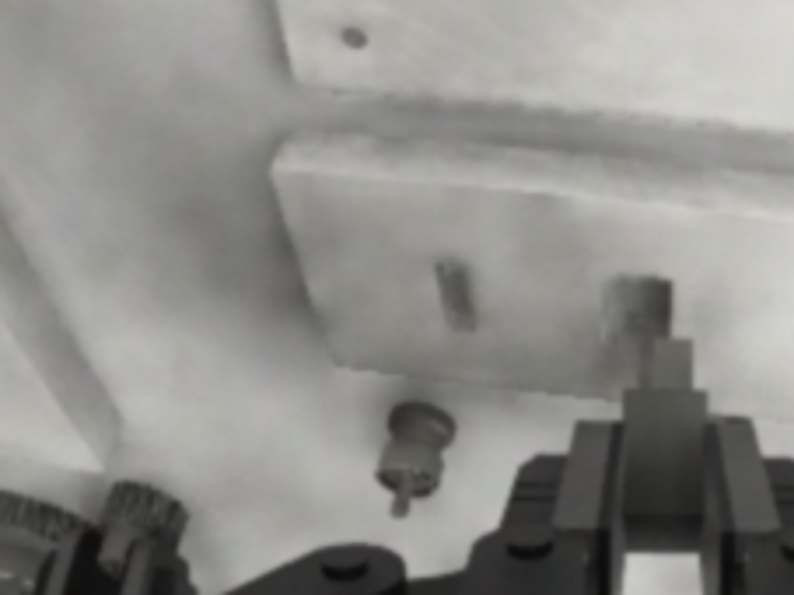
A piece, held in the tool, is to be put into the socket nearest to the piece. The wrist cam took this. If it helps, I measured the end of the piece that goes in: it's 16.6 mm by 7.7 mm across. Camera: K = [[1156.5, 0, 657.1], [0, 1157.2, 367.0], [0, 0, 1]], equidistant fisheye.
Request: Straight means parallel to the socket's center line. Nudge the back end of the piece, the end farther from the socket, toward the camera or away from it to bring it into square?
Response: Toward the camera
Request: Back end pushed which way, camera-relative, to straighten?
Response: Toward the camera.
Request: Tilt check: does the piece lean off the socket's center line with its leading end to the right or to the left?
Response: Left
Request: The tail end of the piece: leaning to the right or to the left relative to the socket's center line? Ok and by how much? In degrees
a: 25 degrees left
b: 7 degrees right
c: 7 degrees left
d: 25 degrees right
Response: b
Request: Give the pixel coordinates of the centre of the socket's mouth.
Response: (636, 317)
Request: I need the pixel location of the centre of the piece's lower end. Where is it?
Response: (665, 361)
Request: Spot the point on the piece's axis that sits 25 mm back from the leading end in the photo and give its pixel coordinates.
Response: (663, 523)
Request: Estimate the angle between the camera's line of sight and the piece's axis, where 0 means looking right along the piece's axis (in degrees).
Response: 66 degrees
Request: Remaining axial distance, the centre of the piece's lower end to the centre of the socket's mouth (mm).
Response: 7.3 mm
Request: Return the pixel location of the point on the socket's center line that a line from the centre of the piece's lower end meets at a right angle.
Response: (629, 356)
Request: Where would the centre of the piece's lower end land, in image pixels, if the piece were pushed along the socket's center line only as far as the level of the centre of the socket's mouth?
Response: (671, 322)
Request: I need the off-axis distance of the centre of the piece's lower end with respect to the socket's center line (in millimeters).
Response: 5.4 mm
